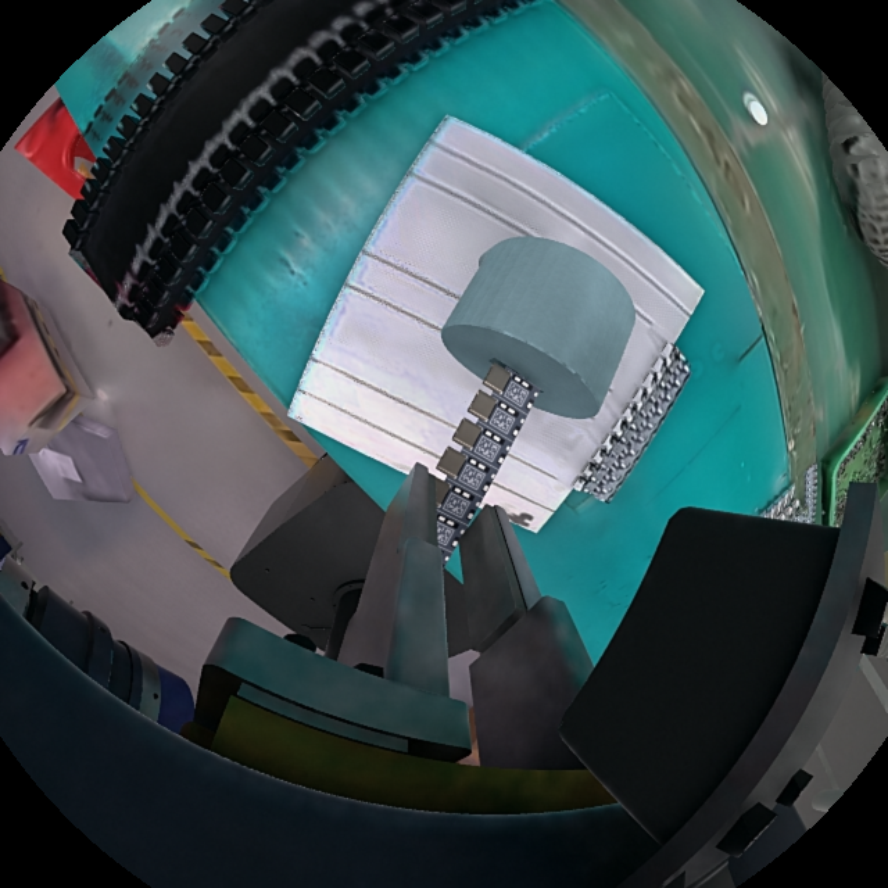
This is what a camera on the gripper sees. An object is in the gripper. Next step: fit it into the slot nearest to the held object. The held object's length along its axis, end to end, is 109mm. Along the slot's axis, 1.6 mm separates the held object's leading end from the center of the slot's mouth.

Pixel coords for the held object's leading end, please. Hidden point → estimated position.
(518, 374)
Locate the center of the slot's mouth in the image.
(517, 376)
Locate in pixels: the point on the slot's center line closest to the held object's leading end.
(515, 379)
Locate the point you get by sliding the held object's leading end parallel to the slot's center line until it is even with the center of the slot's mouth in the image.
(520, 371)
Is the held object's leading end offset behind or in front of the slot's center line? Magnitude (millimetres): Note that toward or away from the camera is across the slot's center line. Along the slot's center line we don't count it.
in front, 7 mm
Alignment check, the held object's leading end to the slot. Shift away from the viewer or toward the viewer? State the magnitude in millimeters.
away, 7 mm
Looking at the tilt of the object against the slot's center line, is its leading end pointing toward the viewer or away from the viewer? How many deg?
0 deg
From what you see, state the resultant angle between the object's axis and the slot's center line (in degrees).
1 deg
